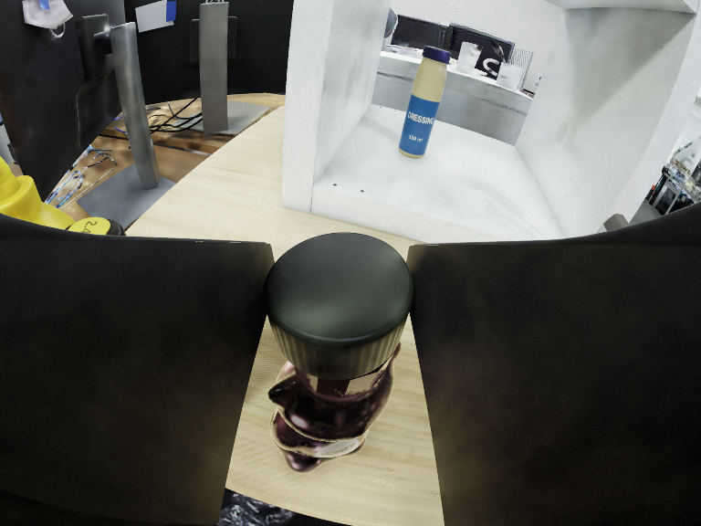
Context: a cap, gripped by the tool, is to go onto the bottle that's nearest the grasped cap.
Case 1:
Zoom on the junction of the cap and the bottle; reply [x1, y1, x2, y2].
[200, 230, 420, 450]
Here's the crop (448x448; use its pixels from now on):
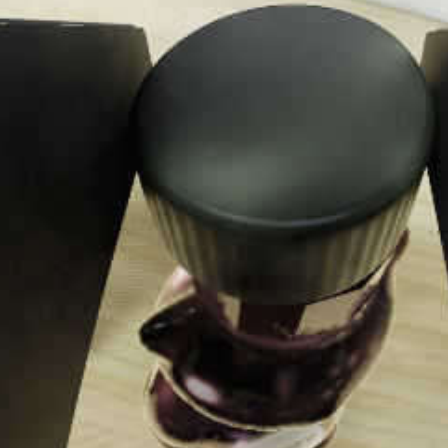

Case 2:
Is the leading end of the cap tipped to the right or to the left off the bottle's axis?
right

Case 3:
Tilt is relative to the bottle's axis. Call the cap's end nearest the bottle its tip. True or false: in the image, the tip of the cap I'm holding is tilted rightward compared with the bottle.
True

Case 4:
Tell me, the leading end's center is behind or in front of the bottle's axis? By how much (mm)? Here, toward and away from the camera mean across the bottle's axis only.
in front, 0.4 mm

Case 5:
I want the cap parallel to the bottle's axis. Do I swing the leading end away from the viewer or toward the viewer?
toward

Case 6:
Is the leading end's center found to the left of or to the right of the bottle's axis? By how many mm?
left, 2.2 mm

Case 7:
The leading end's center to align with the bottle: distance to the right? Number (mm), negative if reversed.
+2.2

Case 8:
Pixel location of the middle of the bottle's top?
[292, 202]

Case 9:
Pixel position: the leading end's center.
[282, 181]

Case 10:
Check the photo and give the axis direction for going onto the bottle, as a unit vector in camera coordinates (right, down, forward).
[-0.14, 0.70, 0.70]

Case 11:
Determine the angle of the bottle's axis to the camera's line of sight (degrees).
33.2°

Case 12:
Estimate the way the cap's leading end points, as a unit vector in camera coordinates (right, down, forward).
[-0.01, 0.66, 0.75]

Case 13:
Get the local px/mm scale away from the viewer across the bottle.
5.5

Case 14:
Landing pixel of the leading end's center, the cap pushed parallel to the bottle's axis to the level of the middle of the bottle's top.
[278, 201]

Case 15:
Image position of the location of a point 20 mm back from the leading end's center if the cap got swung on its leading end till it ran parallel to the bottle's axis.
[301, 89]
